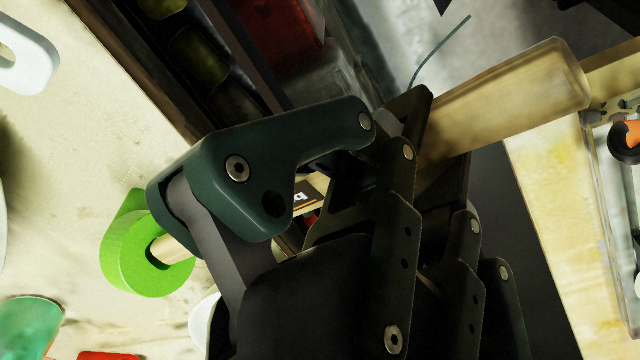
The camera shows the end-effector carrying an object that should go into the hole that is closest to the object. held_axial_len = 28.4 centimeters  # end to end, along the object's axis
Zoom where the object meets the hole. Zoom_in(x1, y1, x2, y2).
zoom_in(120, 220, 220, 320)
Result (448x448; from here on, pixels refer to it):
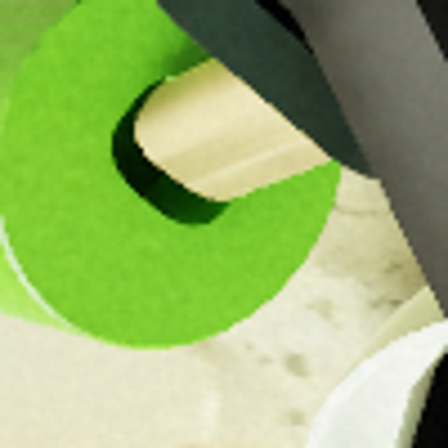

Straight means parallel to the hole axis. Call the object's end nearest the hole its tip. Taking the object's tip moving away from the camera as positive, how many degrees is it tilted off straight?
10°

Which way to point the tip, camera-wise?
Toward the camera.
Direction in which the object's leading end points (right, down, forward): [-0.67, 0.30, 0.68]
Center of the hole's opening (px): (183, 152)
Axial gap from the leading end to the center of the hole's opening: 0.0055 m

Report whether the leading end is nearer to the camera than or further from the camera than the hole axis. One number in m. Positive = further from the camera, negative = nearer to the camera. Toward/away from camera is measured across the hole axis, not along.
-0.0009

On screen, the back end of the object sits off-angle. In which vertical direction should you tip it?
Down

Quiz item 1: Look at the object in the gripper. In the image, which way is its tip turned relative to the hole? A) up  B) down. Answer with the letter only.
B

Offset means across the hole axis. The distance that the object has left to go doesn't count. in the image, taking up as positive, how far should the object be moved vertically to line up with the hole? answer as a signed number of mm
-2.4 mm

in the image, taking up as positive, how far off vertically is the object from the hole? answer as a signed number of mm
+2.4 mm
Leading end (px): (200, 140)
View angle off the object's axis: 26 degrees
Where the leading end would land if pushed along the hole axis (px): (182, 137)
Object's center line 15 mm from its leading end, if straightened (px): (252, 147)
